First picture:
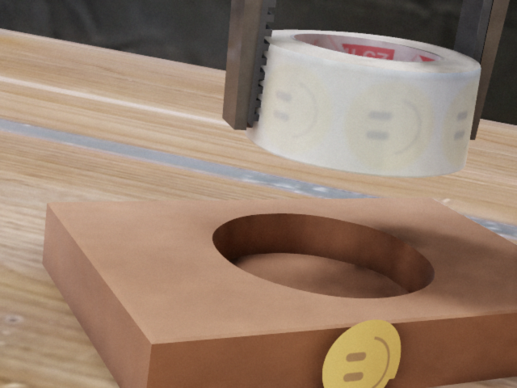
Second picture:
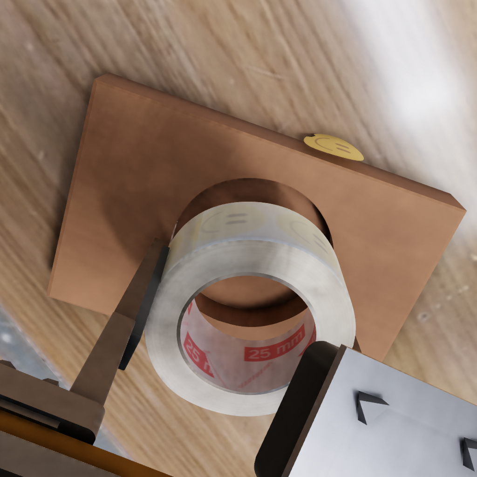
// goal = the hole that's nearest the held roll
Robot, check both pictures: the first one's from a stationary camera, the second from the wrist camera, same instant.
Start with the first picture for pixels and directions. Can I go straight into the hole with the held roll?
Not yet. Move the held roll 3.7 mm left and 3.7 mm farther from the camera. Then push it straight in.
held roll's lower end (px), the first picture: (354, 147)
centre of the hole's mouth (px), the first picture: (324, 251)
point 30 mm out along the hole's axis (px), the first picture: (339, 160)
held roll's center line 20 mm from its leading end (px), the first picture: (364, 81)
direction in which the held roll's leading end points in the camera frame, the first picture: [-0.11, 0.95, 0.28]
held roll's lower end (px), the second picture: (248, 286)
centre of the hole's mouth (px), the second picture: (249, 256)
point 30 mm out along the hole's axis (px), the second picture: (246, 291)
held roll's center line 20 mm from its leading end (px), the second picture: (246, 317)
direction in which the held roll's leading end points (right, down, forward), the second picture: [0.04, -0.43, 0.90]
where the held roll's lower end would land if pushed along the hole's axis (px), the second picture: (251, 245)
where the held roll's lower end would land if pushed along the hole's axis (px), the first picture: (335, 257)
